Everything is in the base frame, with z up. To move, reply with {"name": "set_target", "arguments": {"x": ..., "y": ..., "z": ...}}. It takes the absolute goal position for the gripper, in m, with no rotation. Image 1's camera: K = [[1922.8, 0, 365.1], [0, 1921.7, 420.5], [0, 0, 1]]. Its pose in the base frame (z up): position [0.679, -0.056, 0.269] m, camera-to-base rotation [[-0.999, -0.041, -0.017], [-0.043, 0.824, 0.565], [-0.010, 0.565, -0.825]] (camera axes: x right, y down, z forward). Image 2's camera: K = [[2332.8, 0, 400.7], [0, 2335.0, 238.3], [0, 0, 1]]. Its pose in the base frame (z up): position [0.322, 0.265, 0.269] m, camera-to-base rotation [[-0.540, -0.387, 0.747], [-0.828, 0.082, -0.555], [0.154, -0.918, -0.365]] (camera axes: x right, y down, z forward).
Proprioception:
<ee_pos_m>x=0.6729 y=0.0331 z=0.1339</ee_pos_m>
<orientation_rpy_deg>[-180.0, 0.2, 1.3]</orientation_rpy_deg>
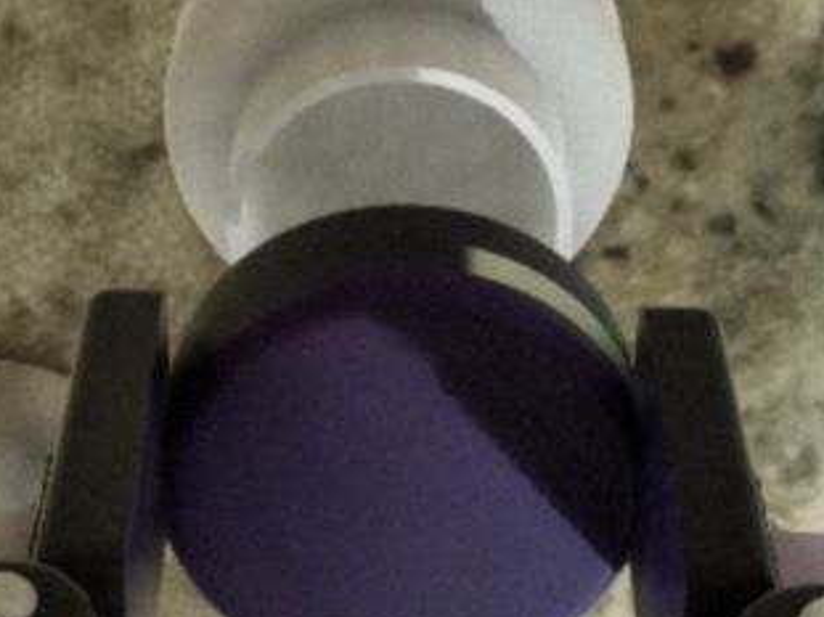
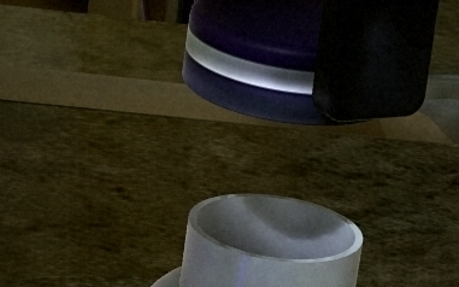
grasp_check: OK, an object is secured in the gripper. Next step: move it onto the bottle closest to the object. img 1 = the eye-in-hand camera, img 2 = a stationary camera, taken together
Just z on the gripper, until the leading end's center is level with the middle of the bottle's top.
{"name": "set_target", "arguments": {"x": 0.6729, "y": 0.0331, "z": 0.1055}}
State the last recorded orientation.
[-180.0, 0.2, 1.3]
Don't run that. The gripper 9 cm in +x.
{"name": "set_target", "arguments": {"x": 0.7629, "y": 0.0331, "z": 0.1339}}
